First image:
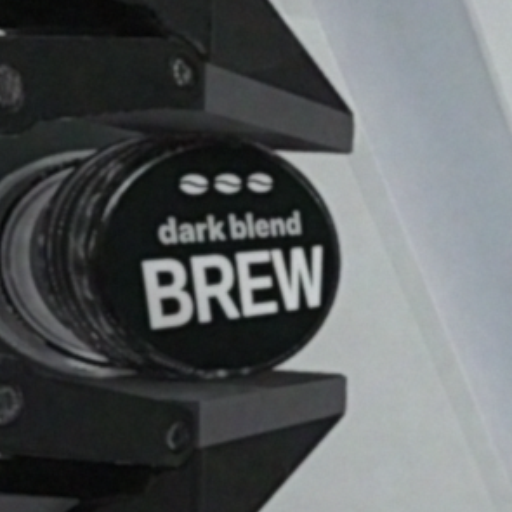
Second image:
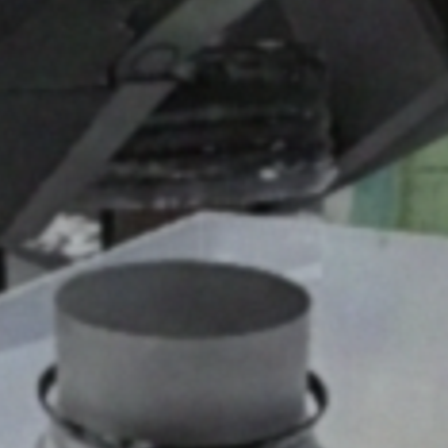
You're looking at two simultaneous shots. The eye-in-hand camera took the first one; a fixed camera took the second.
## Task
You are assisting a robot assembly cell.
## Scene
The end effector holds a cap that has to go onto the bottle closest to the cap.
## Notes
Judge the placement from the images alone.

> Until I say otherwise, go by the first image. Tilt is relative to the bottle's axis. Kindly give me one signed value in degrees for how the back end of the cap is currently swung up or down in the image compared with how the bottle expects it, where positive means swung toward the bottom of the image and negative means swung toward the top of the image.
+3°

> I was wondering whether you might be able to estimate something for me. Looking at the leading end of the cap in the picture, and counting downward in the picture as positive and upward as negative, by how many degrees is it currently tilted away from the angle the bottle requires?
-3°

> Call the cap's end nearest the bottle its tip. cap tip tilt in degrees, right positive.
-8

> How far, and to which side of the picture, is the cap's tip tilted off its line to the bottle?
8° to the left

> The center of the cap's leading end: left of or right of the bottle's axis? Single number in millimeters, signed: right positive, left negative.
0
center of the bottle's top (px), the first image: (151, 259)
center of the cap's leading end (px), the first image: (176, 256)
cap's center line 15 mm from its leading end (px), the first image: (222, 258)
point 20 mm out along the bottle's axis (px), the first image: (188, 254)
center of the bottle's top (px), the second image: (179, 294)
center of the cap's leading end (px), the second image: (178, 196)
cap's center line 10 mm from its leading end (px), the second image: (175, 119)
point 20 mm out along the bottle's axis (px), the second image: (179, 145)
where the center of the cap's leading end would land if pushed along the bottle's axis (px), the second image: (178, 294)
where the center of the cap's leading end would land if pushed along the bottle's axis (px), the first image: (152, 259)

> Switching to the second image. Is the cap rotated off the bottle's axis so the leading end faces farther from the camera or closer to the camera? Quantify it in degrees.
closer, 9°

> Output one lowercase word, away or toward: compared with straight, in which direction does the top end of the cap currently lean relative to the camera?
away
